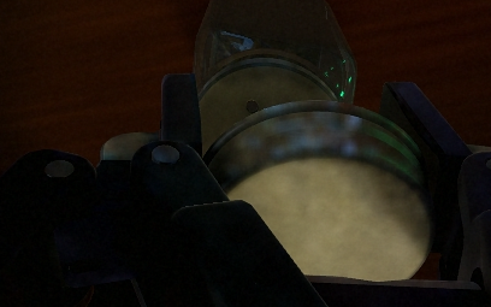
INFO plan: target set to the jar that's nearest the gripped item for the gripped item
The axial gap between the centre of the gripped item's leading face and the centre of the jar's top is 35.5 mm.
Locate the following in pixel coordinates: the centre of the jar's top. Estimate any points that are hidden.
(267, 148)

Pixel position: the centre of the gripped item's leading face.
(309, 191)

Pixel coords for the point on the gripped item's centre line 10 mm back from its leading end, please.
(318, 231)

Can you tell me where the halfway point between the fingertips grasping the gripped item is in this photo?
(282, 111)

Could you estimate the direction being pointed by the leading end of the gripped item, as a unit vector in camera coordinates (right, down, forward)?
[0.02, -0.60, 0.80]

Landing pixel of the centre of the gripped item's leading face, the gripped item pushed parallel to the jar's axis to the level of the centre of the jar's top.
(296, 132)

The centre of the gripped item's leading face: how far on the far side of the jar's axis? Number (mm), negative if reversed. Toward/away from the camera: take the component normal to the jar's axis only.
-2.8

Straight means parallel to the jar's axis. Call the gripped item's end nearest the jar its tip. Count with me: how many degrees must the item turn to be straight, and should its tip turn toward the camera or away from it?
24 degrees, away from the camera.

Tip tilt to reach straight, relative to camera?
24° away from the camera.

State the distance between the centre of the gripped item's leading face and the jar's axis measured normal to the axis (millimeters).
7.9
